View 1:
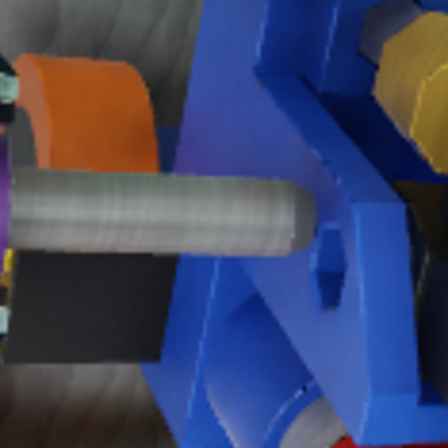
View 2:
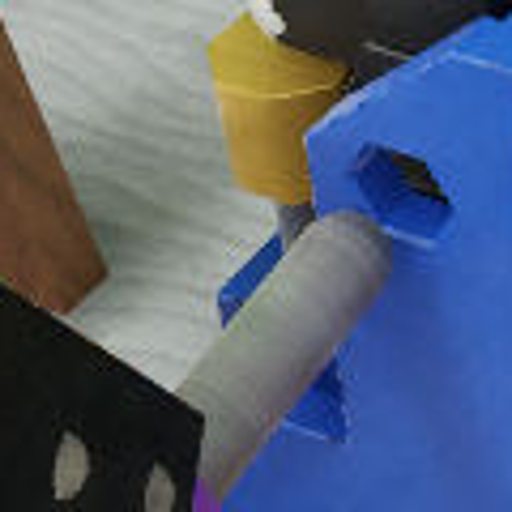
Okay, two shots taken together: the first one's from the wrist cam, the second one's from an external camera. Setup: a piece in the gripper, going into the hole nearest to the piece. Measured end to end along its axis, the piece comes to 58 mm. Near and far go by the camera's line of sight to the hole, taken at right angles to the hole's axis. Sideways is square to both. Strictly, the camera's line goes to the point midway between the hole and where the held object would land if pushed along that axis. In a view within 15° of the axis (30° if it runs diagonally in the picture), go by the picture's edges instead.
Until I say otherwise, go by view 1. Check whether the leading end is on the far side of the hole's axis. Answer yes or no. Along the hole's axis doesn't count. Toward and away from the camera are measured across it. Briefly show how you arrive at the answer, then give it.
View 1: leading end at (308, 219), hole at (328, 267)
View 2: leading end at (362, 237), hole at (400, 195)
Let g be the gap along the axis, d the offset away from view 1's camera, and s the offset downward in view 1
s ≈ -5.0 mm
In view 1 it looks 2.3 mm out along the axis: 0.93 g + 0.36 d + 0.01 s = 2.3
In view 2 it looks 0.1 mm across the axis (right is positive): 0.89 d + 0.47 s = 0.1
Solving: g = 1.5 mm, d = 2.8 mm
So: yes

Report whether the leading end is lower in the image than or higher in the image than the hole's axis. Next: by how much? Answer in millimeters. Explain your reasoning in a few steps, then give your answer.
Leading end at (308, 219), hole at (328, 267)
Gap along the axis ≈ 1.4 mm
Pushed straight in, it lands at (321, 219)
Its miss has a component of 48.0 px up in the image
Scale that way ≈ 9.56 px/mm
Offset = 48.0 / 9.56 = 5.0 mm
So: 5.0 mm higher
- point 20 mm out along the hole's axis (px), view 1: (133, 262)
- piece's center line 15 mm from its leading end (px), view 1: (161, 213)
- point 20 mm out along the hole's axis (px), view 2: (257, 348)
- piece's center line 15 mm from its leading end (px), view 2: (264, 361)
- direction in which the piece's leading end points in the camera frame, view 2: [0.43, -0.61, 0.66]
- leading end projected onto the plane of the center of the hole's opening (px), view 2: (371, 228)
